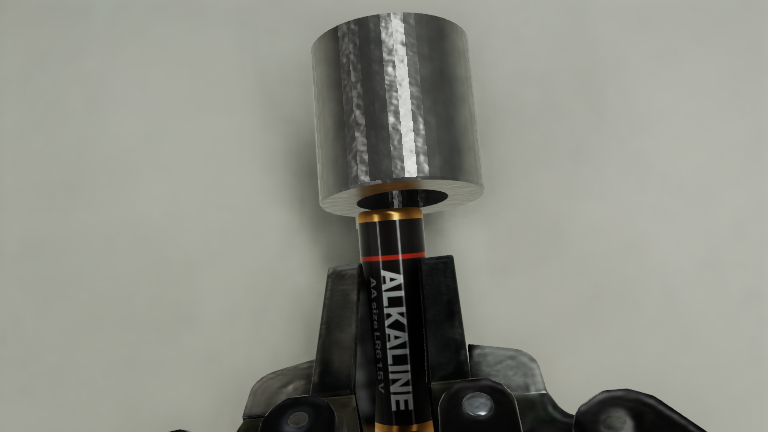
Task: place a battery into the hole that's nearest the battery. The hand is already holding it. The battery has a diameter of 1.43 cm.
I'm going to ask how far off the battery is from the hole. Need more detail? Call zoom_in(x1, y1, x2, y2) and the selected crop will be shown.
zoom_in(200, 52, 580, 432)
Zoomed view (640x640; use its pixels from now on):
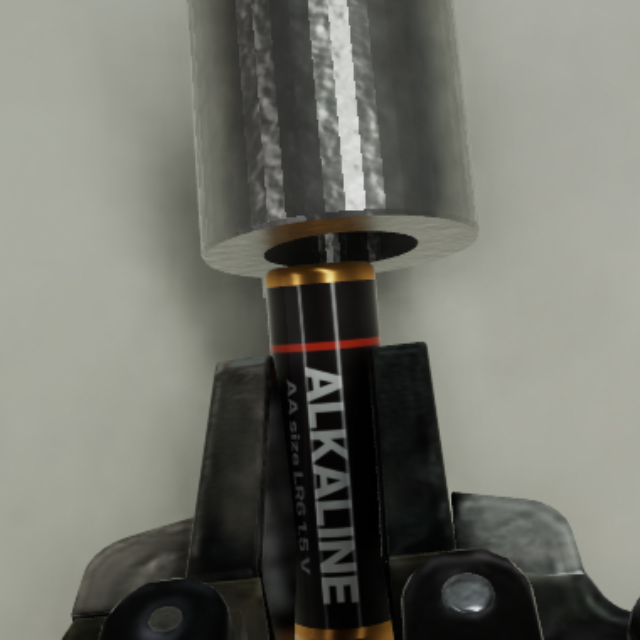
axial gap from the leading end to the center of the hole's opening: 1 mm
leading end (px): (319, 265)
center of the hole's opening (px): (340, 250)

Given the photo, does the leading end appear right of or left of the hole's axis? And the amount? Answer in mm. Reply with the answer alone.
3 mm left

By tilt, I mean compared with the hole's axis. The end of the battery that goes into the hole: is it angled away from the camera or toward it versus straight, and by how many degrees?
Toward the camera, 10°

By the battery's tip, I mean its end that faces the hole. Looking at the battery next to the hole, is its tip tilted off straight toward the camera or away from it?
Its tip is tilted off toward the camera.
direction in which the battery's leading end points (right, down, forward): [-0.08, -1.00, 0.03]
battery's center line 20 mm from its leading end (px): (331, 423)

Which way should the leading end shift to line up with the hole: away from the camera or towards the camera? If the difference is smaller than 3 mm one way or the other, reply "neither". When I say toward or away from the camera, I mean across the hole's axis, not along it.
neither
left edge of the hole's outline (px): (262, 257)
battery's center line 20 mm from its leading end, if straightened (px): (332, 423)
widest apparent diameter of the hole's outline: 155 px
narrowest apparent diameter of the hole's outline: 34 px
